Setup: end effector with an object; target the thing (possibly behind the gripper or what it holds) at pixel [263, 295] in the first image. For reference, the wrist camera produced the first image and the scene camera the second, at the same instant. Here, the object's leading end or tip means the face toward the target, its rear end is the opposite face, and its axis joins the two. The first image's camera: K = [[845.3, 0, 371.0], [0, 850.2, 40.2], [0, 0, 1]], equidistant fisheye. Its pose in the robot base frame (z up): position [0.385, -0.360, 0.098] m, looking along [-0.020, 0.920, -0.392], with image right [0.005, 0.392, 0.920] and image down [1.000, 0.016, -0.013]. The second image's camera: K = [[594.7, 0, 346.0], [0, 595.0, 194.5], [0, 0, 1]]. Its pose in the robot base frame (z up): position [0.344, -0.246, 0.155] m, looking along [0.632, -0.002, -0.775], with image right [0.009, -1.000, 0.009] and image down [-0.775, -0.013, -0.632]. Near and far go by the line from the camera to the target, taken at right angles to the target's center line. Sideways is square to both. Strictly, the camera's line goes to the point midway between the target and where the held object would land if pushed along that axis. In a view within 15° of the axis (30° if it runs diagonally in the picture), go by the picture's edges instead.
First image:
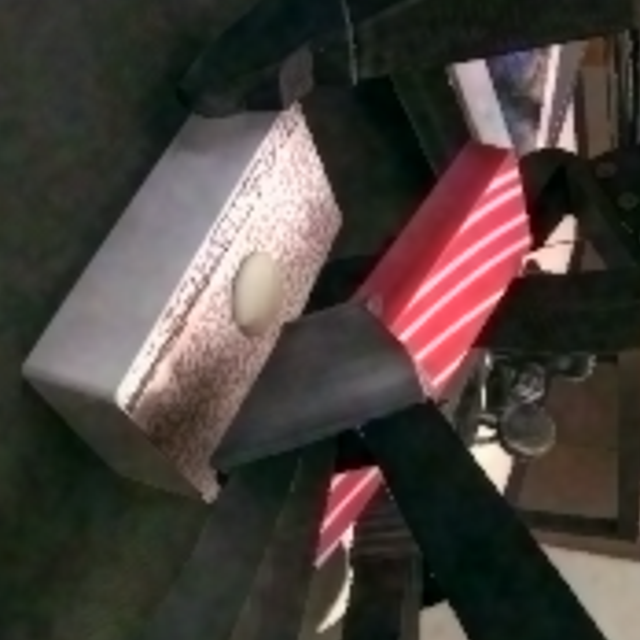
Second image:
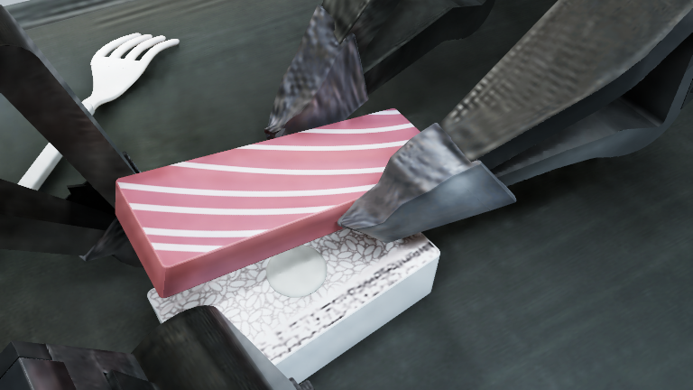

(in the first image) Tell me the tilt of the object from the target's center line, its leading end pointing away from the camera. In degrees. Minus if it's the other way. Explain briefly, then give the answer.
Leading end at x=377, y=335
10 mm back along its center line: x=427, y=353
If it were straight, that would be at x=433, y=342
The difference has a component of 3.0 px towards the camera
At about 1.9 px/mm, that's 3.0 / 1.9 = 1.6 mm
Its rear end leans asin(1.6 / 10) = 9° that way, so its leading end points away from the camera
=> +9
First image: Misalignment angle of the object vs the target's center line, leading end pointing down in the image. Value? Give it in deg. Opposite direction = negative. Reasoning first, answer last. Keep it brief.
Leading end at x=377, y=335
10 mm back along its center line: x=427, y=353
If it were straight, that would be at x=433, y=342
The difference has a component of 11.1 px down in the image
At about 6.06 px/mm, that's 11.1 / 6.06 = 1.8 mm
Its rear end leans asin(1.8 / 10) = 10° that way, so its leading end points up in the image
=> -10
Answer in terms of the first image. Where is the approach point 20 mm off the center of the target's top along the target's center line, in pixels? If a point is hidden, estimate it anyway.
x=366, y=308
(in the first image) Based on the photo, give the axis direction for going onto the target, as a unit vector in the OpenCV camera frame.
[-0.92, 0.01, 0.39]
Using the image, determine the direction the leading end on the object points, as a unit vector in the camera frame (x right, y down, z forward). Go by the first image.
[-0.81, -0.10, 0.58]
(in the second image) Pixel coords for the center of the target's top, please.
x=296, y=267
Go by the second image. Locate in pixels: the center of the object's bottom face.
x=293, y=201
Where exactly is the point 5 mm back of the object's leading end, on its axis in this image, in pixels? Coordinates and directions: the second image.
x=296, y=185
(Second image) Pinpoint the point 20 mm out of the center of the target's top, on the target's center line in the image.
x=291, y=221
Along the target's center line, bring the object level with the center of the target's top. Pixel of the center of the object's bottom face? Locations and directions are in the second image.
x=298, y=252
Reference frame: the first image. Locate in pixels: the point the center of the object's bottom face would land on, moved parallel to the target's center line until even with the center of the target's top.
x=263, y=319
